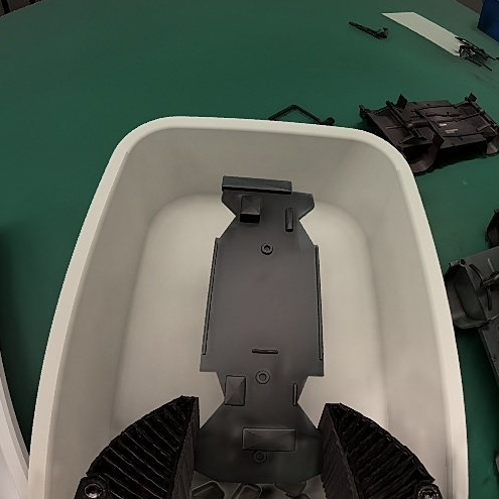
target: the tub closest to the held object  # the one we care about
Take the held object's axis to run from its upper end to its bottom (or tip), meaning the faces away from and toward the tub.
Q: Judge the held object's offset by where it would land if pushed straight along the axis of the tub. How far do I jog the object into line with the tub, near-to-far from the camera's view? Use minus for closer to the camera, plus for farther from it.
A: -7 mm
